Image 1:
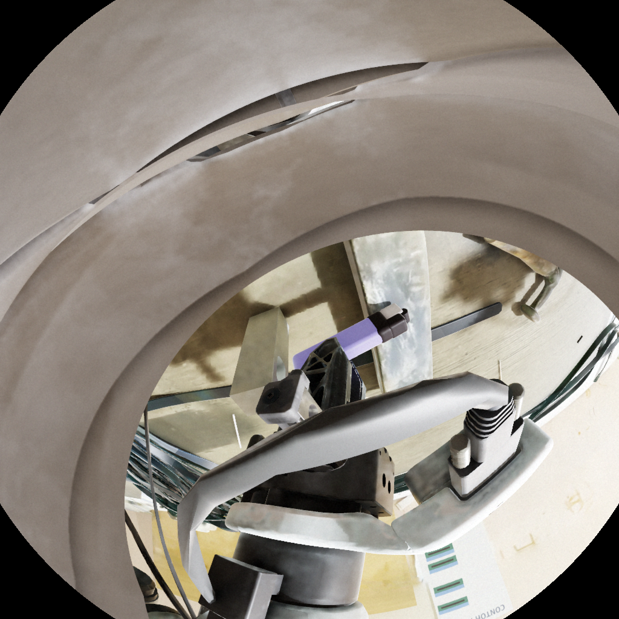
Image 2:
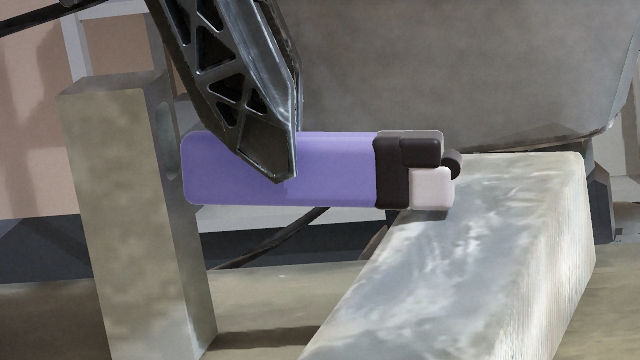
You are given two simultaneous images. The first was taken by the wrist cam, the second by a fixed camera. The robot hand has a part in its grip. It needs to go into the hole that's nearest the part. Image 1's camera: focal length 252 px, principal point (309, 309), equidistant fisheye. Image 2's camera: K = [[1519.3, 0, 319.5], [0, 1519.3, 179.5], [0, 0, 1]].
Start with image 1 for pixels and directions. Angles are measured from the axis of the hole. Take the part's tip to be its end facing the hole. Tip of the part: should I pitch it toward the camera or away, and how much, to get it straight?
Away, 2°
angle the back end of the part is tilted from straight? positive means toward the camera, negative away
-2°
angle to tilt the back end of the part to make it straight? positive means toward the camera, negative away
+2°
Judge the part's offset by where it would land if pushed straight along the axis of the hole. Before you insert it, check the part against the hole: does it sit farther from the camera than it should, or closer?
Farther
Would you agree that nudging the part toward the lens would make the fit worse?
No
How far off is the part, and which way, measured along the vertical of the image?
1.4 mm toward the bottom
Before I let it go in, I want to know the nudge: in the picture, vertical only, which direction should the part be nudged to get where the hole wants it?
Up
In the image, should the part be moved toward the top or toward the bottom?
Top
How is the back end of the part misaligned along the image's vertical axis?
Tilted up
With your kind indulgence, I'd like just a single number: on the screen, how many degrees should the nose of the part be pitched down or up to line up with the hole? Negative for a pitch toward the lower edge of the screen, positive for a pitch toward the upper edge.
+8°
